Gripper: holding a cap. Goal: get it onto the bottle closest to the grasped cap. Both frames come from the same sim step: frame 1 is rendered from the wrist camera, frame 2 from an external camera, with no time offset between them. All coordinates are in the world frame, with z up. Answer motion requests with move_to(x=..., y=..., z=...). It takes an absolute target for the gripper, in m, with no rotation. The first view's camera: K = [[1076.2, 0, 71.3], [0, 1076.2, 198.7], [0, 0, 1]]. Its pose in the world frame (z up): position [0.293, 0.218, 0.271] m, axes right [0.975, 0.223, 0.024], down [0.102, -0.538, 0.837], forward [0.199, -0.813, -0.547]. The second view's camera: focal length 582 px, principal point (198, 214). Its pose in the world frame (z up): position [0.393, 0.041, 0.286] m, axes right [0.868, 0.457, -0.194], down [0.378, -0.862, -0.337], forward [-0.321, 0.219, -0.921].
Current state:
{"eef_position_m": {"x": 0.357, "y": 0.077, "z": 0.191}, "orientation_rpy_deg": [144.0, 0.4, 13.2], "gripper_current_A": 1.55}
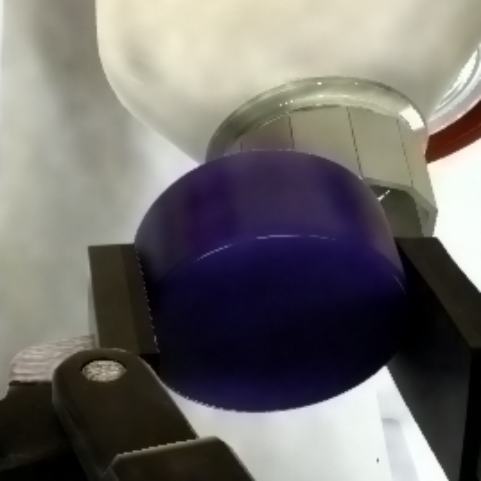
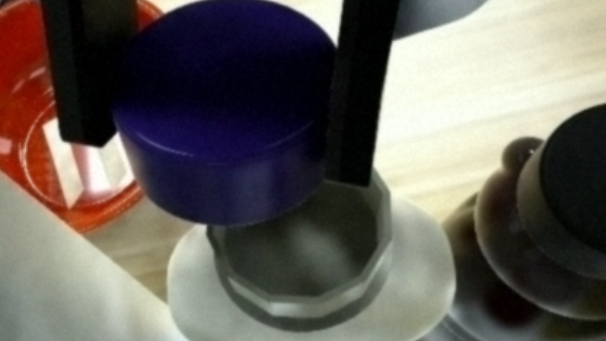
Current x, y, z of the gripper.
{"x": 0.357, "y": 0.077, "z": 0.191}

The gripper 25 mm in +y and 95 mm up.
move_to(x=0.357, y=0.102, z=0.286)
